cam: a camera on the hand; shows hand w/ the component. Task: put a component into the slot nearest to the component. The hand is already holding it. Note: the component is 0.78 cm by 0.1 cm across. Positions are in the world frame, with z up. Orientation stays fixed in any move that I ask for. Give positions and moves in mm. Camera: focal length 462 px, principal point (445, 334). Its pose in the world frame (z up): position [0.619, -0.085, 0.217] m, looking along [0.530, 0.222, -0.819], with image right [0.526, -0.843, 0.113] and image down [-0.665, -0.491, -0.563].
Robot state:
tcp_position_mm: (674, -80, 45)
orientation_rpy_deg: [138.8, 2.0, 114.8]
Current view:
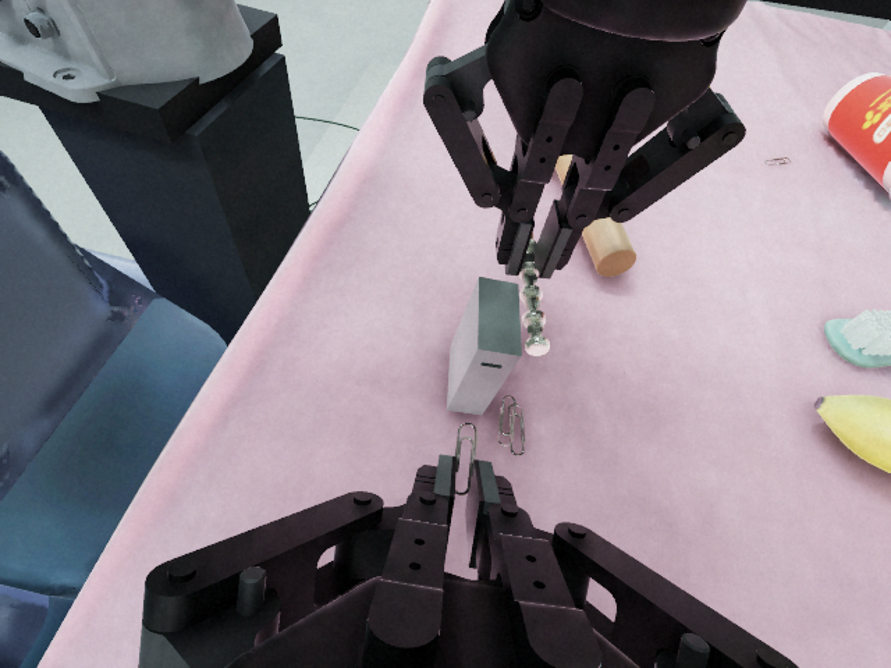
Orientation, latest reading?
[138.8, 2.0, 114.8]

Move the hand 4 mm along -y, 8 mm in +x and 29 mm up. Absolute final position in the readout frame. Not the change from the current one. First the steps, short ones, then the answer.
Now at (674, -80, 45)
Move by (8, -4, 29)
x: 674 + 8 = 682
y: -80 - 4 = -84
z: 45 + 29 = 74
Answer: (682, -84, 74)

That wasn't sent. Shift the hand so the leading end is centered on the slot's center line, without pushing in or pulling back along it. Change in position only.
(4, -8, 1)
